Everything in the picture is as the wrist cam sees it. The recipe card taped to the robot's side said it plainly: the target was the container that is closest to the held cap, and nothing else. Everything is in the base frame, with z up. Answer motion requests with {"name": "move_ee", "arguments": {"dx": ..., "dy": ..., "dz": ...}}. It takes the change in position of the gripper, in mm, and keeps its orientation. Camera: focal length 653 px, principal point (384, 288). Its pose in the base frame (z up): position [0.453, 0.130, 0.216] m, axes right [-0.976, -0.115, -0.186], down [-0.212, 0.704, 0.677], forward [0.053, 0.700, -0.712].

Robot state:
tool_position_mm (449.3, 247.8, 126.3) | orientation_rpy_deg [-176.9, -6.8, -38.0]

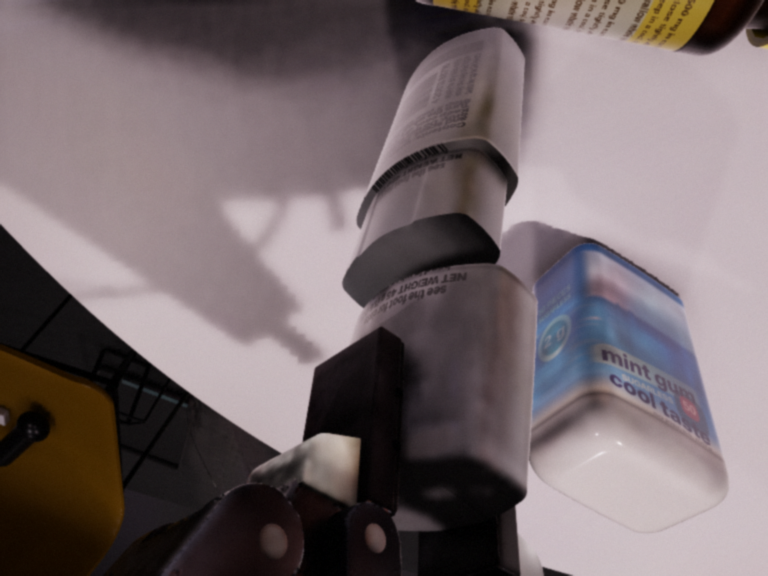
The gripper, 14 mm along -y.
{"name": "move_ee", "arguments": {"dx": 0.0, "dy": -14.0, "dz": 0.0}}
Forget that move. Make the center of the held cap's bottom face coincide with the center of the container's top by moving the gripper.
{"name": "move_ee", "arguments": {"dx": 7.8, "dy": -7.5, "dz": -5.4}}
